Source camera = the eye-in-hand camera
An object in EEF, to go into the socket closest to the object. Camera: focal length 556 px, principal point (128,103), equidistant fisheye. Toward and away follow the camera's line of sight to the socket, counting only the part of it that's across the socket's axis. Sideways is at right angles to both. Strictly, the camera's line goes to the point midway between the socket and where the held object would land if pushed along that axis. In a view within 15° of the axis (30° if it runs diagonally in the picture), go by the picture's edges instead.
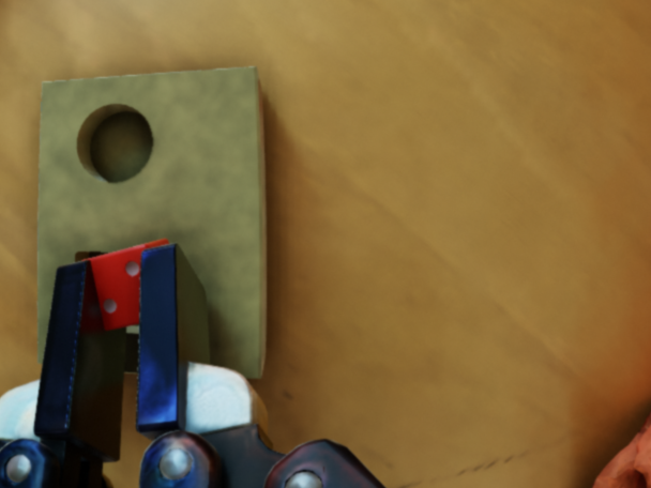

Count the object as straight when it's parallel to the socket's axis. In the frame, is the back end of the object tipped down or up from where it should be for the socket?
down

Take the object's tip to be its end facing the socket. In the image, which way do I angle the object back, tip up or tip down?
Tip down

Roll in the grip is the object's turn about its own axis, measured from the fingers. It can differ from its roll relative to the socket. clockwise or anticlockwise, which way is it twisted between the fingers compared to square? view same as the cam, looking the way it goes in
anticlockwise

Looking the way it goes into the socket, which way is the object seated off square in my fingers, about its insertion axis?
Counterclockwise

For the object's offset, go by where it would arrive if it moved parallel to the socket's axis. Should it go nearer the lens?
No

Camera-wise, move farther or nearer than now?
Farther

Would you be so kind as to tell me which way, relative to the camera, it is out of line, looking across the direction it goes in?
Toward the camera

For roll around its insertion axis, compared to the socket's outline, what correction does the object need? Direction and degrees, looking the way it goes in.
Clockwise 15°

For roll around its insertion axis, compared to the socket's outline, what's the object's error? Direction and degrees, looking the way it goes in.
Counterclockwise 15°

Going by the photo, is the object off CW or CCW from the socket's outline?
It's off 15° CCW.

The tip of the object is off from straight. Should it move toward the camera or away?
away

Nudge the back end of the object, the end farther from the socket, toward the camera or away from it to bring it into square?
Toward the camera

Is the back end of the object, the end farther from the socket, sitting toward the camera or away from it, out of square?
Away from it
